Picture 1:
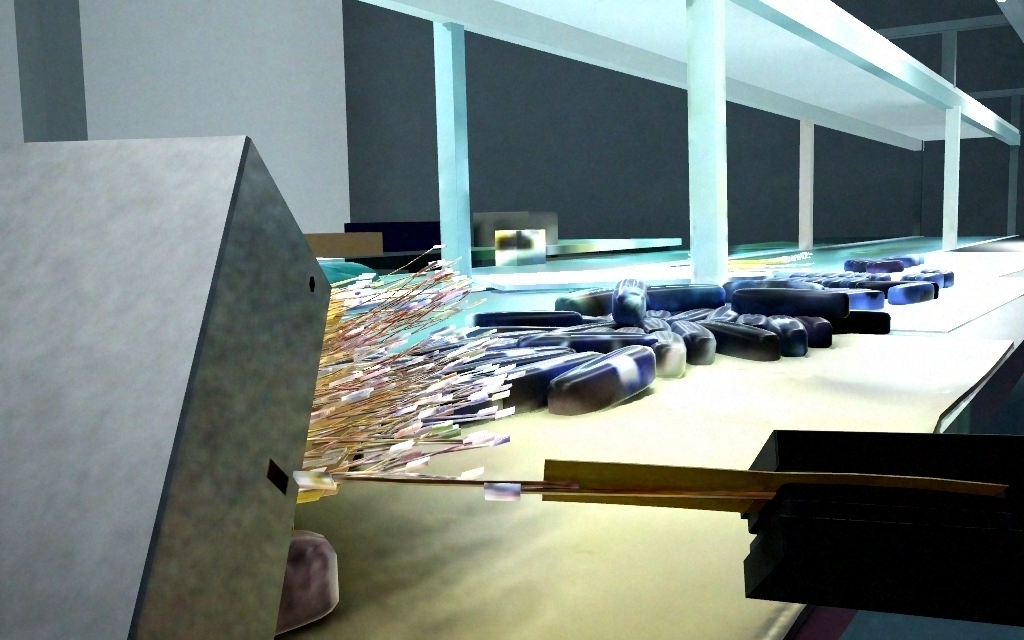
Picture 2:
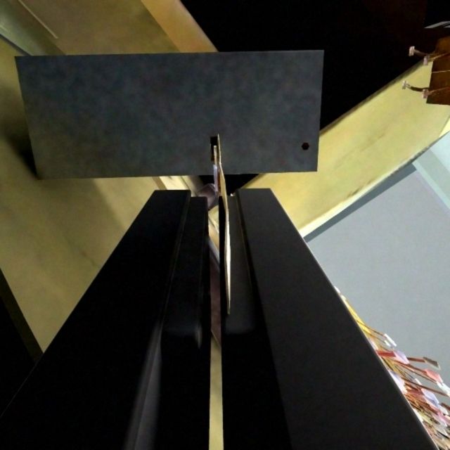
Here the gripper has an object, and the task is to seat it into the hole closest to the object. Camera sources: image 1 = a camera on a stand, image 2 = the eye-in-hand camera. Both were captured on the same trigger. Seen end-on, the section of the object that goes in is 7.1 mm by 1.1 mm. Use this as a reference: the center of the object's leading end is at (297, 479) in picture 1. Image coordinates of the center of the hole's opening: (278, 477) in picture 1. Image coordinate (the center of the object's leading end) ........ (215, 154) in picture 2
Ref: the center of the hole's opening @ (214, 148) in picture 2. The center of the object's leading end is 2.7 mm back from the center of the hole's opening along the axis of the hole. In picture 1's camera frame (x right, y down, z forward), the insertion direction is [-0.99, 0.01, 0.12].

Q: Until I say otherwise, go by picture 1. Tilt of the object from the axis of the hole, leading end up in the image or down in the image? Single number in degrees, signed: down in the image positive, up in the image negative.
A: -1
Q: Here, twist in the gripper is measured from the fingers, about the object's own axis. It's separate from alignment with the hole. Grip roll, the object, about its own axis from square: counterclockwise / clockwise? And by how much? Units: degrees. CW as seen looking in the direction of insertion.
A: 2 degrees counterclockwise
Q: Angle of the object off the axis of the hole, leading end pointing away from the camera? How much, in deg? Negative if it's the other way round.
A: -5
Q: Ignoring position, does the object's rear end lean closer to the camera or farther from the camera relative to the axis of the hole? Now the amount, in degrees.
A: 5 degrees farther
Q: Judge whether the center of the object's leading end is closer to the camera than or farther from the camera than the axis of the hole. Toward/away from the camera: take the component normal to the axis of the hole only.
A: farther
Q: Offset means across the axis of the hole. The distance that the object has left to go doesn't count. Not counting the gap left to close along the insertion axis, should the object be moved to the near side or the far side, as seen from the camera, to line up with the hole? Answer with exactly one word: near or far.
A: near
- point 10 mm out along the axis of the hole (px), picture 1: (335, 478)
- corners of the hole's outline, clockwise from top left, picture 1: (270, 459), (288, 477), (285, 494), (267, 477)
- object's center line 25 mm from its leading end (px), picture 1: (441, 485)
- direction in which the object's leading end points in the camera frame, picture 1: [-1.00, -0.03, 0.05]
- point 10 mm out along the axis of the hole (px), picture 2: (214, 150)
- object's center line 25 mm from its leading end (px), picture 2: (216, 167)
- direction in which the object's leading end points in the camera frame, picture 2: [-0.04, -0.37, 0.93]
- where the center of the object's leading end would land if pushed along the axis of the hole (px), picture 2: (215, 153)
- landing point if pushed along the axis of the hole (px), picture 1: (282, 479)
